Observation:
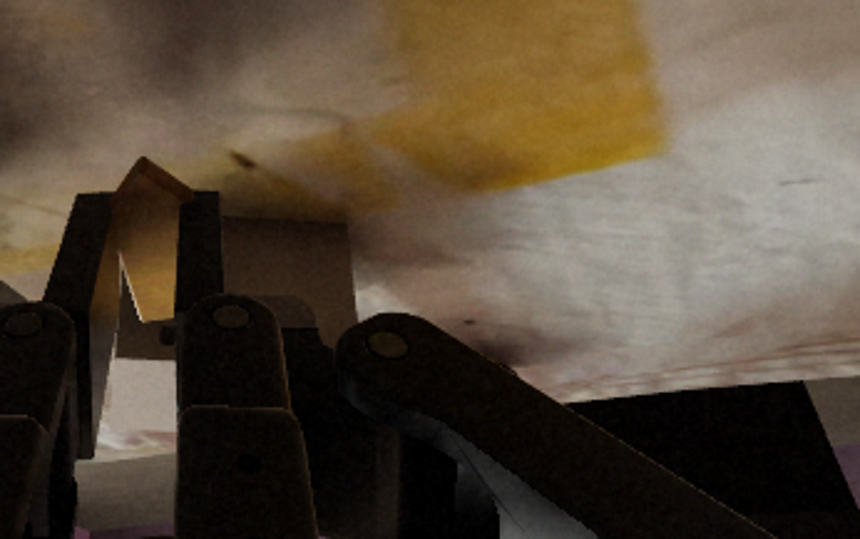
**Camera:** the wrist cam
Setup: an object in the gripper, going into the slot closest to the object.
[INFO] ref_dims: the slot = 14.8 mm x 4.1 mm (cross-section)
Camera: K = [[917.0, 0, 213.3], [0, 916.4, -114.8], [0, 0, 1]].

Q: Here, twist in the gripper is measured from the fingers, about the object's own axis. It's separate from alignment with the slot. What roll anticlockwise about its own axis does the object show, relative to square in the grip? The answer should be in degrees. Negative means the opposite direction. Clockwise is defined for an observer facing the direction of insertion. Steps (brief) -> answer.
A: Across its leading end, its midline runs from x=139, y=315 to x=201, y=307
Square in the fingers, that would run from x=139, y=312 to x=201, y=311
So it's rolled about 6° anticlockwise
Answer: 6

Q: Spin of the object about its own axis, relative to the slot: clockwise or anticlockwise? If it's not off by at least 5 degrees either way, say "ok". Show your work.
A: Across its leading end, its midline runs from x=139, y=315 to x=201, y=307
Matched to the slot, that would run from x=139, y=311 to x=201, y=311
So it's rolled about 7° anticlockwise
Answer: Anticlockwise

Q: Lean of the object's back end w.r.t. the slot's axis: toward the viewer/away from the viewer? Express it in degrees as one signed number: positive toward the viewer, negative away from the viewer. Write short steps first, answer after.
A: If it were straight, the object would be seen about 23° from end-on
It's seen about 16° from end-on
Its back end leans 23 - 16 = 7° toward the viewer, so its leading end points away from the viewer
Answer: 7

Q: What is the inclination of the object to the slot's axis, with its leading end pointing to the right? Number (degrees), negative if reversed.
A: 6

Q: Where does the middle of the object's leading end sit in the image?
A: x=170, y=311

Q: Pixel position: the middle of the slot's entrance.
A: x=192, y=337

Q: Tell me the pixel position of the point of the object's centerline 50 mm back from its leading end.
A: x=153, y=224

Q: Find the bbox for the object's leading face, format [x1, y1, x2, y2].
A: [138, 299, 202, 323]

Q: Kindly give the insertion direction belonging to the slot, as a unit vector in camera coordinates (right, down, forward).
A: [-0.10, 0.74, 0.67]

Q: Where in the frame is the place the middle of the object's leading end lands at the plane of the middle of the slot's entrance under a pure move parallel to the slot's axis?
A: x=166, y=337
